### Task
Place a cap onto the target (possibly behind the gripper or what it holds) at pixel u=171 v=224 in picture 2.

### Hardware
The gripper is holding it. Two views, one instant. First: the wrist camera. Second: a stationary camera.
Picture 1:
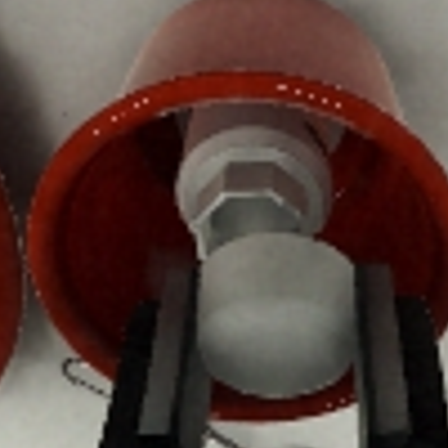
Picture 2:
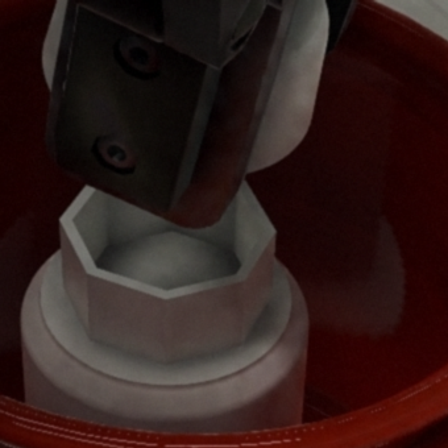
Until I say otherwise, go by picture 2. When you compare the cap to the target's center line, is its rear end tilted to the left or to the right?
right
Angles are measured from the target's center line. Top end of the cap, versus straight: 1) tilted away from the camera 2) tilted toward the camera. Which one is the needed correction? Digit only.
1
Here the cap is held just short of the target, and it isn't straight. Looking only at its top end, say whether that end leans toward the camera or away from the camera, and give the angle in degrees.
Toward the camera, 6°
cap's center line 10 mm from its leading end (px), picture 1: (276, 331)
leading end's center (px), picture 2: (182, 77)
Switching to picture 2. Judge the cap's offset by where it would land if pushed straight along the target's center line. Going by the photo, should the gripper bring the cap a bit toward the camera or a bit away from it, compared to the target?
A bit toward the camera, 5.7 mm.
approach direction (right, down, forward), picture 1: [-0.01, -0.64, 0.77]
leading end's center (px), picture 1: (277, 290)
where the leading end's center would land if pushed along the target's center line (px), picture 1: (279, 233)
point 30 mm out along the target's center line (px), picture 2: (173, 34)
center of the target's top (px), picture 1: (253, 239)
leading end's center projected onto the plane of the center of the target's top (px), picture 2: (180, 194)
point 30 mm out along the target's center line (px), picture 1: (246, 334)
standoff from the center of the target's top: 19.2 mm
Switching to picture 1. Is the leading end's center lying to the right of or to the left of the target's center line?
right
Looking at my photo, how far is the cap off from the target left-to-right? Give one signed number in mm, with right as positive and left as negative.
+5.5 mm
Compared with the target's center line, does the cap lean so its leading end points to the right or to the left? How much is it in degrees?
0°
